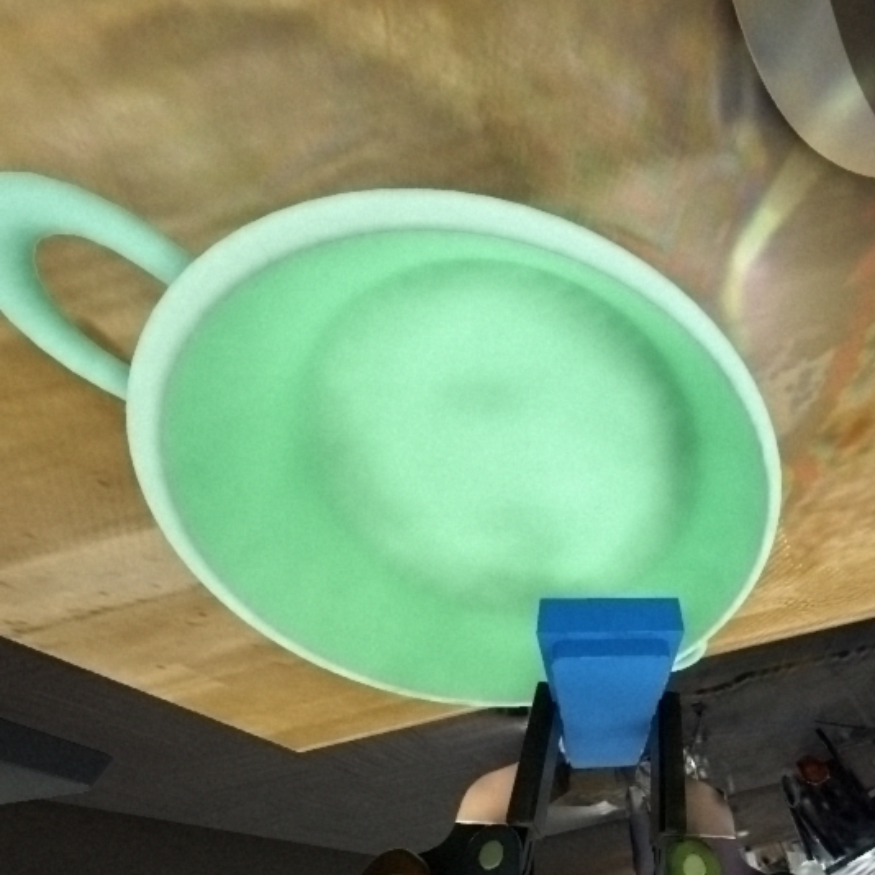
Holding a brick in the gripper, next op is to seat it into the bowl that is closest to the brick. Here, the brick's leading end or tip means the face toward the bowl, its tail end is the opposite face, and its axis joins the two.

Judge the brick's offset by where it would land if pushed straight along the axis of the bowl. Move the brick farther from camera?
No
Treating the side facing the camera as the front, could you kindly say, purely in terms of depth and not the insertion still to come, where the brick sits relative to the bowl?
Behind it
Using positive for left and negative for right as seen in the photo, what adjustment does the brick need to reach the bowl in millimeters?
+23.1 mm
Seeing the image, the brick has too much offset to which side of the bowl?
The right
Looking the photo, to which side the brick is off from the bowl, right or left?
Right
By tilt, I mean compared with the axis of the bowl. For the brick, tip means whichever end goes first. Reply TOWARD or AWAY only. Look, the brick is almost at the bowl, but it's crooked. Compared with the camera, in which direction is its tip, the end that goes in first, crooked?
TOWARD
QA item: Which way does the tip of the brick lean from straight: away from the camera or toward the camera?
The tip leans 5° toward the camera.
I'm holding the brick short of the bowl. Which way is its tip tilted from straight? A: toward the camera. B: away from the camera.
A
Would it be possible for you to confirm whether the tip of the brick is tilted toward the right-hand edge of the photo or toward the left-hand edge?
It is tilted toward the right-hand edge.
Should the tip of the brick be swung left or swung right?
It should be swung left.
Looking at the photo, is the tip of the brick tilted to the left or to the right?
To the right.
